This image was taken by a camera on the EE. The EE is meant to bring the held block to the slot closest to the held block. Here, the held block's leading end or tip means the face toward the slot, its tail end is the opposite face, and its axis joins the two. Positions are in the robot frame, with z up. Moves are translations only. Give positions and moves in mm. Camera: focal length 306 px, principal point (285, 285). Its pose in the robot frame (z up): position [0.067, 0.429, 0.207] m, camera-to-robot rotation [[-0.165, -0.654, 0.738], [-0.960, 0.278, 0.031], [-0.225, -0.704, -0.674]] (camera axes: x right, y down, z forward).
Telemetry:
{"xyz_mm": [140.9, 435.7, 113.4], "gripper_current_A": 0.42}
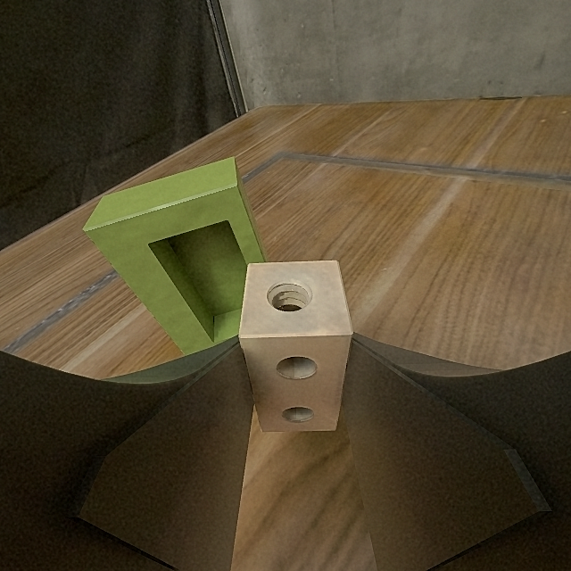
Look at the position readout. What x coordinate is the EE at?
140.9
